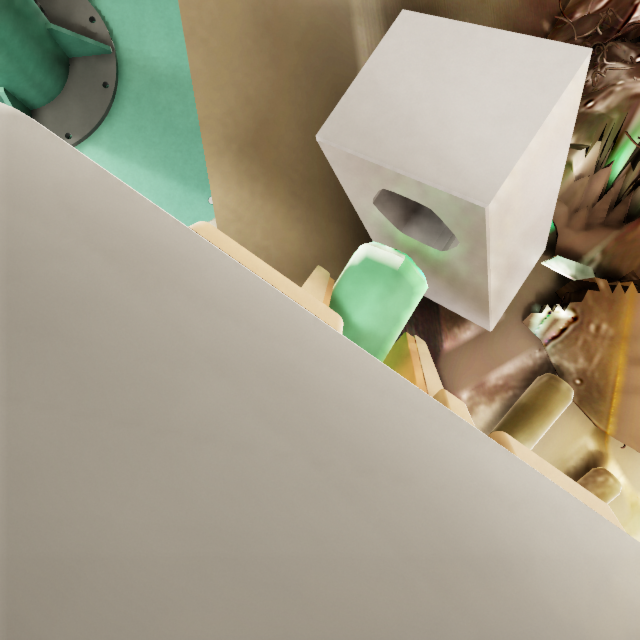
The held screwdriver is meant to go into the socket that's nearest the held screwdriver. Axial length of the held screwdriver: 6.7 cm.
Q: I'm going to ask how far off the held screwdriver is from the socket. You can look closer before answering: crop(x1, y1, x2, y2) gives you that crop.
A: crop(300, 160, 520, 380)
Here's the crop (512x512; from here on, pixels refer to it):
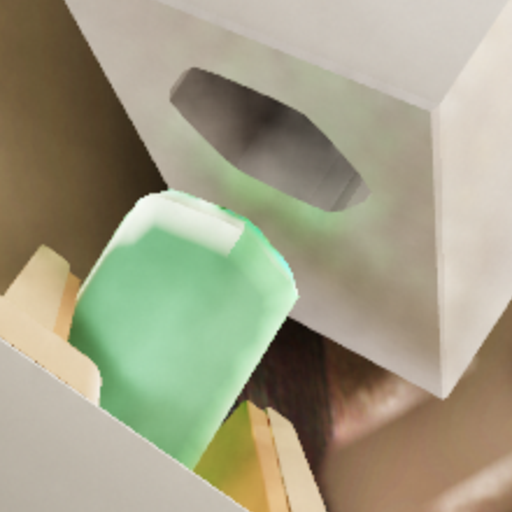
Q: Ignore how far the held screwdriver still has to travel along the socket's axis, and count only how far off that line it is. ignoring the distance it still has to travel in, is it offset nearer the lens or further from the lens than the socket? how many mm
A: further from the lens, 19.6 mm
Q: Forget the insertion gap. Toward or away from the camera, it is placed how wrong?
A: Too far away from the camera
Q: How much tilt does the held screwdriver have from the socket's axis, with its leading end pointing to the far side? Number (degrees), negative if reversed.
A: 11
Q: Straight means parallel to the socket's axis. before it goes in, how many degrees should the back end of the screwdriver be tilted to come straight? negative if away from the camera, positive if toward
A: -11°
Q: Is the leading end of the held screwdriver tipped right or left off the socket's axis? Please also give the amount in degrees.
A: Left, 2 degrees
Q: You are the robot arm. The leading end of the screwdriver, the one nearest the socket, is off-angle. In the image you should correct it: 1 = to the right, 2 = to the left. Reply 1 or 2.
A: 1
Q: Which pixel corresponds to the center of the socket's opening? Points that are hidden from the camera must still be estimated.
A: (265, 144)
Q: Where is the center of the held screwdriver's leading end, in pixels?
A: (221, 237)
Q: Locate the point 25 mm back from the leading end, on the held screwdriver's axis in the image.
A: (118, 401)
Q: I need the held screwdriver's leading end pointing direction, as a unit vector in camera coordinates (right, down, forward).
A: [0.53, -0.82, 0.23]
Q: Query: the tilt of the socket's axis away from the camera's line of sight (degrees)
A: 71 degrees
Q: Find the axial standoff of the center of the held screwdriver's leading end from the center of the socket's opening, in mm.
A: 6.2 mm
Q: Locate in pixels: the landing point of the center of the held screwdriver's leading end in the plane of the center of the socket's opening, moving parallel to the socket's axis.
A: (248, 196)
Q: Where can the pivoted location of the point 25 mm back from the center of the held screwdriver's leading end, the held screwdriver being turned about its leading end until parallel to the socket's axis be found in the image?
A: (110, 403)
